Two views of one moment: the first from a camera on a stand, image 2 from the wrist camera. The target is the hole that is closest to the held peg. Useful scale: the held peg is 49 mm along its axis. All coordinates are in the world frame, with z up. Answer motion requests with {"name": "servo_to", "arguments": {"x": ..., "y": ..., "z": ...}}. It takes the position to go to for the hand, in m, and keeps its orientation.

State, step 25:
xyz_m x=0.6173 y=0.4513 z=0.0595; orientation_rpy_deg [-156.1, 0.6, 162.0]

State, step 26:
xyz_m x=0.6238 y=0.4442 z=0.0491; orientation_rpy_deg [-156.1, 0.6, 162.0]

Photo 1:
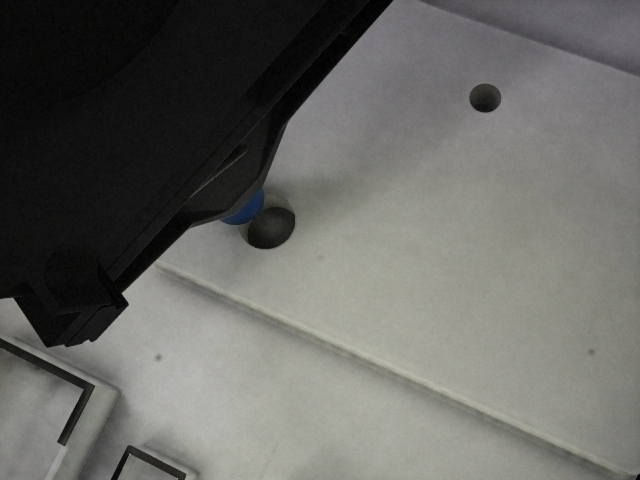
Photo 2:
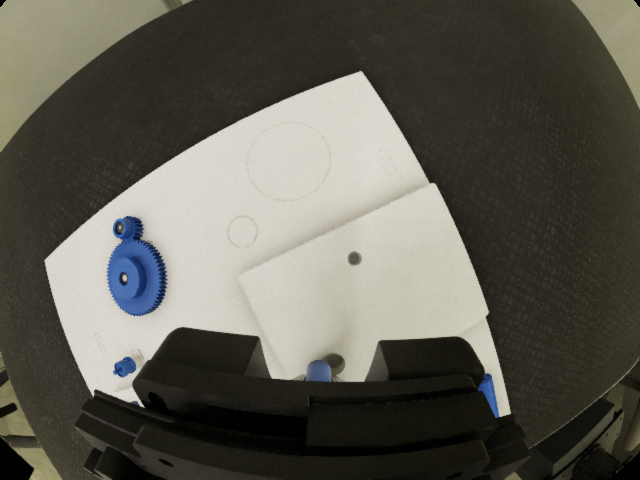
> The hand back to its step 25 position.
{"name": "servo_to", "arguments": {"x": 0.6173, "y": 0.4513, "z": 0.0595}}
